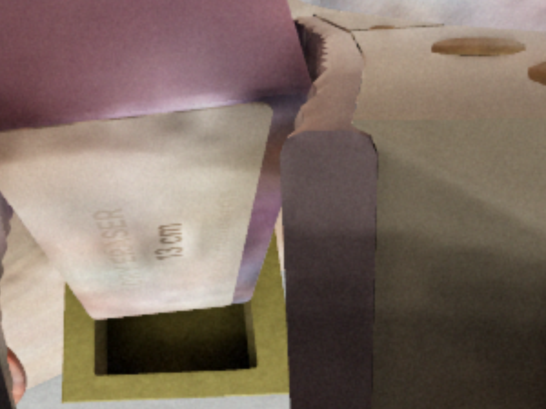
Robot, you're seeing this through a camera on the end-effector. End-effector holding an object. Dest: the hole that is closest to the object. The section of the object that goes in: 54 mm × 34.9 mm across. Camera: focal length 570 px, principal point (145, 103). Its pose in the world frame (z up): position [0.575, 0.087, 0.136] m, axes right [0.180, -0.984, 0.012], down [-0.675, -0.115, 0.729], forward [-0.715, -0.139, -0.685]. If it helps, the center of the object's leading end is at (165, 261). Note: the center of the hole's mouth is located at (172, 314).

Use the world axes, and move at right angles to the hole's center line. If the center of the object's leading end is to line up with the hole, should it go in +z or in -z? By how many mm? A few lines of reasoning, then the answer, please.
Move right ≈ 1.5 mm, along [0.25, -0.97, 0.04]
Move down in the image ≈ 16.1 mm, along [-0.29, -0.04, 0.96]
z: 1.5 × 0.04 + 16.1 × 0.96 = 15.5 mm
So: 15.5 mm +z
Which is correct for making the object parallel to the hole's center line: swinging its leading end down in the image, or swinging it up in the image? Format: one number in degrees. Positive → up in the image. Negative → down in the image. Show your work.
Leading end at (165, 261)
50 mm back along its center line: (157, 207)
If it were straight, that would be at (156, 226)
The difference has a component of 19.4 px up in the image
At about 3.58 px/mm, that's 19.4 / 3.58 = 5.4 mm
Its rear end leans asin(5.4 / 50) = 6° that way, so its leading end points down in the image
So: 6
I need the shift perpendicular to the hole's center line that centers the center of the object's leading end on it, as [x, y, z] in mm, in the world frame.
[-4.3, -2.1, 15.5]
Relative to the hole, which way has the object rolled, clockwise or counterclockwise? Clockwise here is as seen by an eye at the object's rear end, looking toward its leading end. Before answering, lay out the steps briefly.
Across its leading end, its midline runs from (92, 269) to (239, 253)
Matched to the hole, that would run from (92, 265) to (240, 257)
So it's rolled about 3° counterclockwise
So: counterclockwise
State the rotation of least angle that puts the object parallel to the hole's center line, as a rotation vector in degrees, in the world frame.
[2, -6, 1]
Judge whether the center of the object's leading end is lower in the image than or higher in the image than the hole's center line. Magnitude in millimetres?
16.1 mm higher
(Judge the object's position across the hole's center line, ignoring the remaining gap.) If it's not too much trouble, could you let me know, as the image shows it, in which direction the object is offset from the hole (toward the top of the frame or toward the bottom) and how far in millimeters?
Toward the top of the frame, 16.1 mm
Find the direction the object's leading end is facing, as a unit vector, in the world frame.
[-0.95, -0.25, -0.19]
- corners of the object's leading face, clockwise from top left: (90, 222), (231, 207), (248, 304), (94, 320)
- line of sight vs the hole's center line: 6°
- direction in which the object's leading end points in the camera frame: [0.07, 0.53, 0.84]
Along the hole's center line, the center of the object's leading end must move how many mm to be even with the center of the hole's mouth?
Hard to tell when looking along the axis: roughly 10 to 33 mm. A side view would help.
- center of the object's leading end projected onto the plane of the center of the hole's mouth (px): (167, 268)
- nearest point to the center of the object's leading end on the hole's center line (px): (170, 310)
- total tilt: 6°
